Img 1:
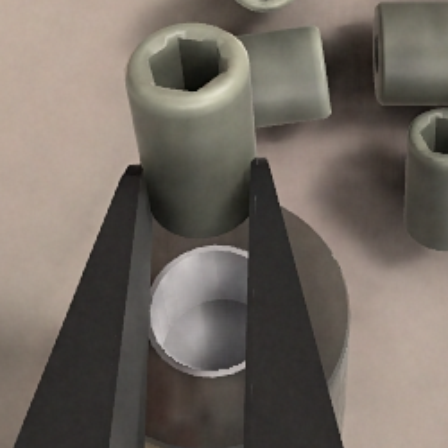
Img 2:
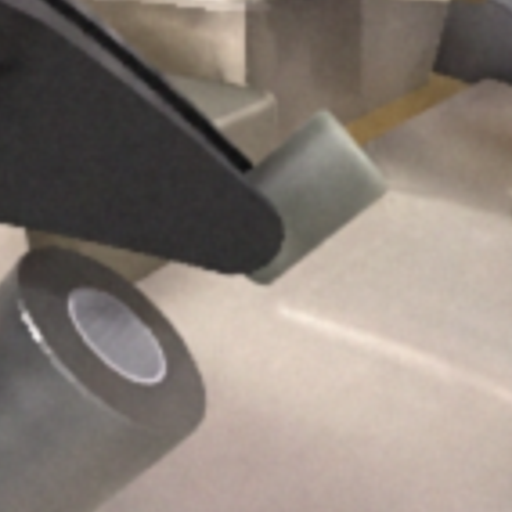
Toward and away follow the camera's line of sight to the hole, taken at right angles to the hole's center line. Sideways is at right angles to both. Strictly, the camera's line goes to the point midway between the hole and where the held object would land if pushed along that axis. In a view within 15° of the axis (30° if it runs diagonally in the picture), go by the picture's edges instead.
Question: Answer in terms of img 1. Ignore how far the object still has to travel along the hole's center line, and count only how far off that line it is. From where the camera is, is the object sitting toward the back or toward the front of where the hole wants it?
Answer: back
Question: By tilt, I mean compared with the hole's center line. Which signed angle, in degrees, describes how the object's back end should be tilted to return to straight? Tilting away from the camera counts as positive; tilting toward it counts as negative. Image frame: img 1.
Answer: -5°
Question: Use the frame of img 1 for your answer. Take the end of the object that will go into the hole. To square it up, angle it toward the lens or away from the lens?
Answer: Away from the lens
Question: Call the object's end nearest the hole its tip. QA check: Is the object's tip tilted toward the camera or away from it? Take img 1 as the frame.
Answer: The tip is tilted 5° toward the camera.
